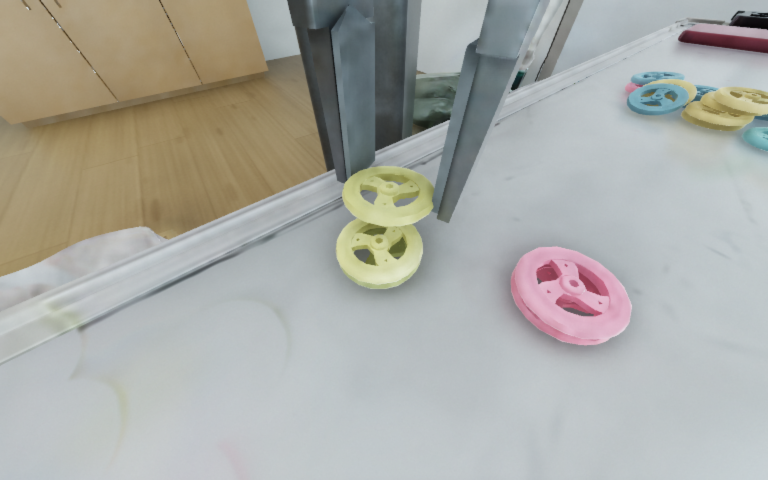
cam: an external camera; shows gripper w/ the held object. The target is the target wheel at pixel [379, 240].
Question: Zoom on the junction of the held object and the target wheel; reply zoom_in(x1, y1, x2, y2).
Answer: zoom_in(290, 130, 460, 300)
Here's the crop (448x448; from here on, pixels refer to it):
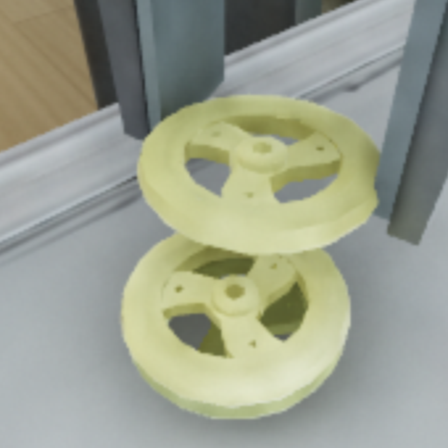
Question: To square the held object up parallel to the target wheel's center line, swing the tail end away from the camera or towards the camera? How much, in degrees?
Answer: Towards, 4°
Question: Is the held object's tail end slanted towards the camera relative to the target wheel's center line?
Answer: No
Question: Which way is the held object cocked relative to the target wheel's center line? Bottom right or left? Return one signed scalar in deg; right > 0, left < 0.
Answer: -2
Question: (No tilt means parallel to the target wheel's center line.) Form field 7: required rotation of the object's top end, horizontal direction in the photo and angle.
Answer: Left, 2°
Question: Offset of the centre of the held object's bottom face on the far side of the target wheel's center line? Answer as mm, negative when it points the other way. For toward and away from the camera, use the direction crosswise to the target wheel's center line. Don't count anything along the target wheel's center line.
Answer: 9.0
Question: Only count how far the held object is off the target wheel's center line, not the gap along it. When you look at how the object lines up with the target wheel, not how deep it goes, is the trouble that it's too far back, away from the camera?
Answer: Yes
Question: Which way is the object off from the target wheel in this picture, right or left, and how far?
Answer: Right, 3.5 mm
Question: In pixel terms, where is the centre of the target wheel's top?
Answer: [235, 291]
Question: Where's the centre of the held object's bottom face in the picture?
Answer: [260, 182]
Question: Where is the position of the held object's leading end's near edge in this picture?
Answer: [264, 262]
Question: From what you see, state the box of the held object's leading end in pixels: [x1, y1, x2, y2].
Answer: [141, 121, 379, 261]
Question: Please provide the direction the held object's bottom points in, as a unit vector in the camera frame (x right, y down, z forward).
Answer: [-0.03, 0.71, 0.71]
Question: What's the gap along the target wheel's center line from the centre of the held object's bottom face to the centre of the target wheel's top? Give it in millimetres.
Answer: 10.9 mm
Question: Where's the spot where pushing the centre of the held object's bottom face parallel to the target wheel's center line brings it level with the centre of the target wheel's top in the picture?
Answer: [260, 242]
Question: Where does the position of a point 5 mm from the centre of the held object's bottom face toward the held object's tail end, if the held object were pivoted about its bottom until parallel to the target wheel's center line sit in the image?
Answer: [260, 149]
